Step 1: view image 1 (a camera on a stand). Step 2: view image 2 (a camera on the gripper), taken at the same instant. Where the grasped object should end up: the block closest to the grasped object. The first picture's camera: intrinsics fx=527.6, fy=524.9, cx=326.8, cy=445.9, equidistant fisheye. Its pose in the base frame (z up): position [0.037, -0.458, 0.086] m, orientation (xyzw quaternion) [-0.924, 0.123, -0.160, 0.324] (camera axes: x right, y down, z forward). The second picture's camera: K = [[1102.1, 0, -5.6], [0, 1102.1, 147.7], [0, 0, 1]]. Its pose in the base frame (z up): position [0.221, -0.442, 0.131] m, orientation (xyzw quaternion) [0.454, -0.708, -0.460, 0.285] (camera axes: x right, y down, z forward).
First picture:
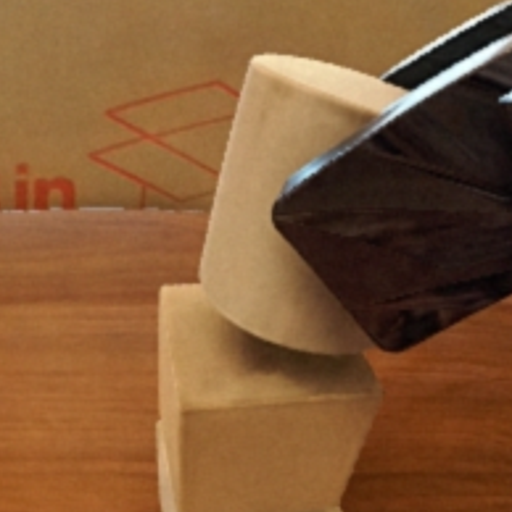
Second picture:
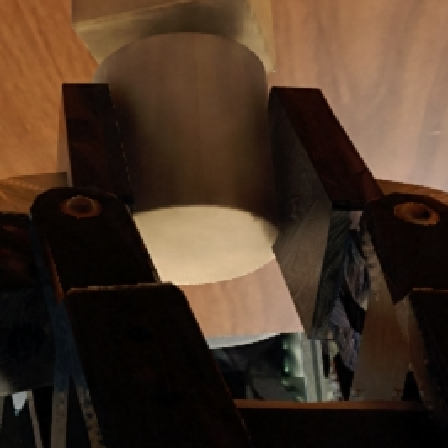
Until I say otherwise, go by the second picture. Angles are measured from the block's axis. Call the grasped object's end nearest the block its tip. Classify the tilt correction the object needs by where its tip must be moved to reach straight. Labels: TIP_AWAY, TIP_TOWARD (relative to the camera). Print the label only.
TIP_TOWARD
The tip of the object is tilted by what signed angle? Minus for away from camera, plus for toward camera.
-6°
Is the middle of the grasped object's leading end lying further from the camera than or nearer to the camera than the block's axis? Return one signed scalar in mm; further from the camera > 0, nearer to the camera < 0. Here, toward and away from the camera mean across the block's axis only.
-4
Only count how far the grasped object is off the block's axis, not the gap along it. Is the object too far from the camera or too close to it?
Too close to the camera, by 4 mm.
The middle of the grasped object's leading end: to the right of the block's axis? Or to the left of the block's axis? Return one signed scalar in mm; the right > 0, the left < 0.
0
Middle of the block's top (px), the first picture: (264, 332)
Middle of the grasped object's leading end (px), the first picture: (299, 290)
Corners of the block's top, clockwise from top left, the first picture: (158, 283), (326, 280), (388, 393), (177, 410)
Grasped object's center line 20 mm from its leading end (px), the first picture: (346, 163)
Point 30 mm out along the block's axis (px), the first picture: (302, 140)
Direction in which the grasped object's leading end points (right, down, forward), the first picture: [-0.31, 0.63, 0.71]
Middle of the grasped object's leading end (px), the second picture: (178, 81)
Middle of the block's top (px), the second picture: (177, 50)
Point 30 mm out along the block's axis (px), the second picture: (188, 215)
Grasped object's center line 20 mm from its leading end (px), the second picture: (184, 189)
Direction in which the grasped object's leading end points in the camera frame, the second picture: [0.03, -0.87, 0.50]
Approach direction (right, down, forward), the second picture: [0.01, -0.91, 0.41]
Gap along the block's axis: 8 mm
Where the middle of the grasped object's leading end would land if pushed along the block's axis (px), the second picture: (175, 39)
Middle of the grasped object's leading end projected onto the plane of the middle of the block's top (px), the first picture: (289, 334)
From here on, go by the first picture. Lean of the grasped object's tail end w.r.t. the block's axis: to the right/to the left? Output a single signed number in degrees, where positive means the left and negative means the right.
-6
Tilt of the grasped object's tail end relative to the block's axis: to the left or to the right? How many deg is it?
6 degrees right
